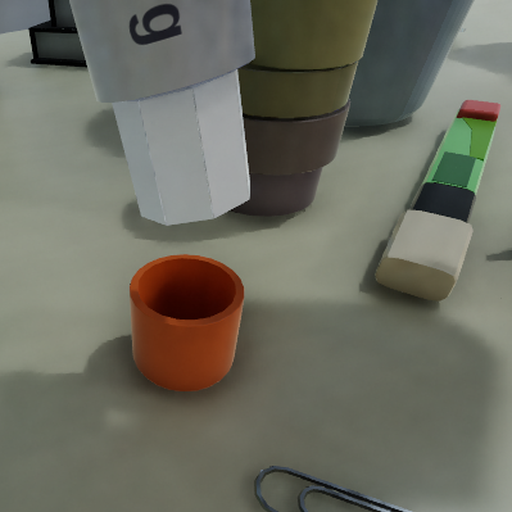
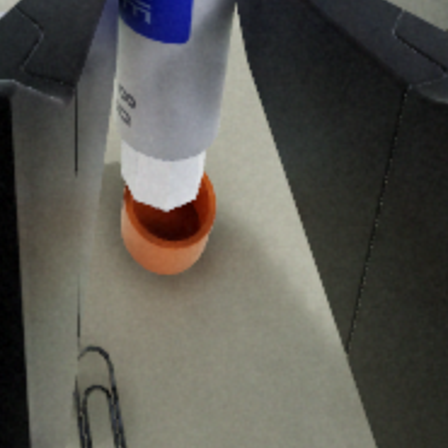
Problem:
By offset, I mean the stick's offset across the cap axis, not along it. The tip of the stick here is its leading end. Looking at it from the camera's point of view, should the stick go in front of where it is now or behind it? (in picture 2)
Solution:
behind

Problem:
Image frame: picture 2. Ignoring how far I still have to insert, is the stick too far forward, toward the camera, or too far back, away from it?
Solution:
It's too far forward.

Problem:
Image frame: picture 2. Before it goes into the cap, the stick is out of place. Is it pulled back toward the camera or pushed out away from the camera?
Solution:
Pulled back

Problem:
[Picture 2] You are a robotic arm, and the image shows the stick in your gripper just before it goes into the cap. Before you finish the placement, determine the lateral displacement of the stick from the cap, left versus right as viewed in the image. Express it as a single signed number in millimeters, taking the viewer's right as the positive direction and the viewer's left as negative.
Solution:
-2.8 mm

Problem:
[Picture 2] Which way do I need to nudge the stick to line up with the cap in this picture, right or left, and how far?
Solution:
Right, 2.8 mm

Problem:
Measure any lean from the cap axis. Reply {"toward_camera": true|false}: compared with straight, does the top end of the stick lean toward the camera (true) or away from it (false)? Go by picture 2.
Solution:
{"toward_camera": false}

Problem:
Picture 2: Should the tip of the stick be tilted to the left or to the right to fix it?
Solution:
The tip should be tilted to the left.
